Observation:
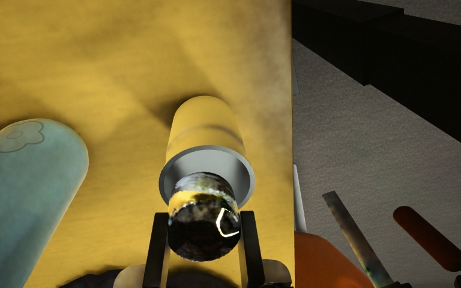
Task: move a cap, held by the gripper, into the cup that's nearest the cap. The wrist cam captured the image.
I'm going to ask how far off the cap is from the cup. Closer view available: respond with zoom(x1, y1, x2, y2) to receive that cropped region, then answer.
zoom(100, 118, 270, 288)
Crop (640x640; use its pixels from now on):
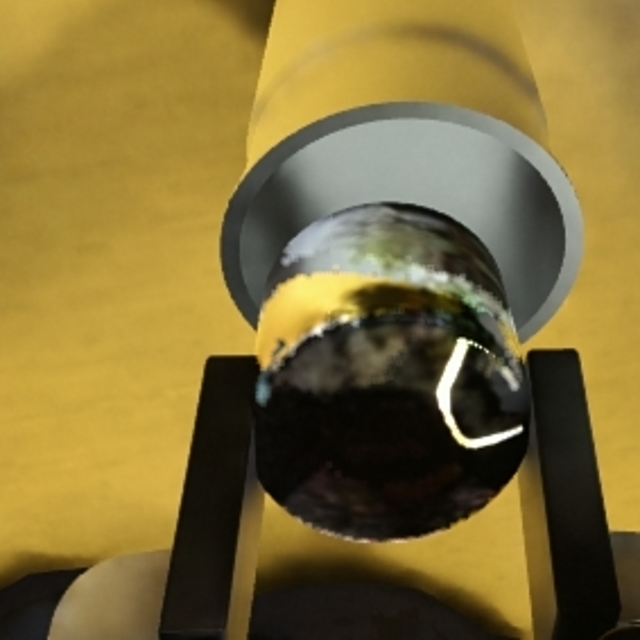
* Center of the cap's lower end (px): (384, 306)
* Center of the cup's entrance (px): (405, 251)
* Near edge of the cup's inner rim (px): (401, 114)
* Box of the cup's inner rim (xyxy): [239, 115, 564, 366]
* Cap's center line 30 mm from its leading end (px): (393, 439)
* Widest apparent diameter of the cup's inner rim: 325 px
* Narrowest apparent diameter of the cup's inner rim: 249 px
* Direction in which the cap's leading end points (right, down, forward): [-0.13, -0.39, 0.91]
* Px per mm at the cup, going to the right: 6.3
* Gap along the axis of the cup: 7.7 mm
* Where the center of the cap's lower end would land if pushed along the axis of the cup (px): (384, 273)
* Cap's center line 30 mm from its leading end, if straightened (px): (388, 465)
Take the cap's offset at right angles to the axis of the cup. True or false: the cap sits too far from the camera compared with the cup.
True
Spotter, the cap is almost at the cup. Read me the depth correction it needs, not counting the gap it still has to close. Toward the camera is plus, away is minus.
+4.4 mm
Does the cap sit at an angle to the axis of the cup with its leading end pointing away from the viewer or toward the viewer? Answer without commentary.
Away
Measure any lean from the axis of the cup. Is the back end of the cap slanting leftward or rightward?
It slants rightward.
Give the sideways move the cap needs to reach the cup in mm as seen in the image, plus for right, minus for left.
+3.5 mm
